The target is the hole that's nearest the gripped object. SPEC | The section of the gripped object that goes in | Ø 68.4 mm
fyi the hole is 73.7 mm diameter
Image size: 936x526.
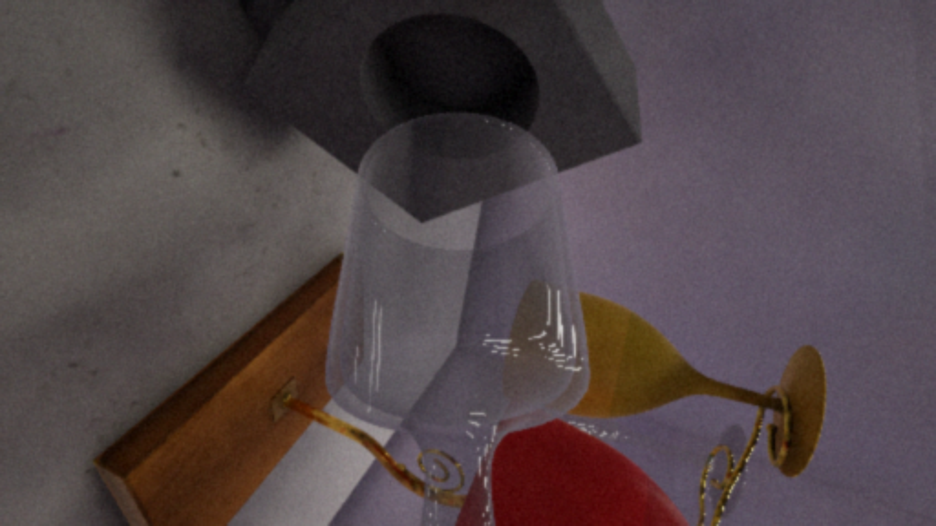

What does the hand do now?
Swing the gripped object's tail end 5.8° left and 6.5° farther from the camera, pivoting on its leading end. Shift the gripped object 9 mm left and 9 mm farther from the camera. Then push it straight in.

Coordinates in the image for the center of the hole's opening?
(449,97)

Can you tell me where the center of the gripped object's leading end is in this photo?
(458,193)

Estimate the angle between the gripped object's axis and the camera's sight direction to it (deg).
46.8°

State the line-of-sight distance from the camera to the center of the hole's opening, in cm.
21.1 cm

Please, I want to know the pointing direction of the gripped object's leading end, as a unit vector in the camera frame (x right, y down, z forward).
[-0.01, -0.82, 0.57]

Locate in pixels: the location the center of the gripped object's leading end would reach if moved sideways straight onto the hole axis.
(430,204)

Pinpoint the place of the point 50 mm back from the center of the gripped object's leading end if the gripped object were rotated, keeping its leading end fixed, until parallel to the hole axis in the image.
(438,330)

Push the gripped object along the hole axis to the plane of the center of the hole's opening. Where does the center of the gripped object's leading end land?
(474,84)
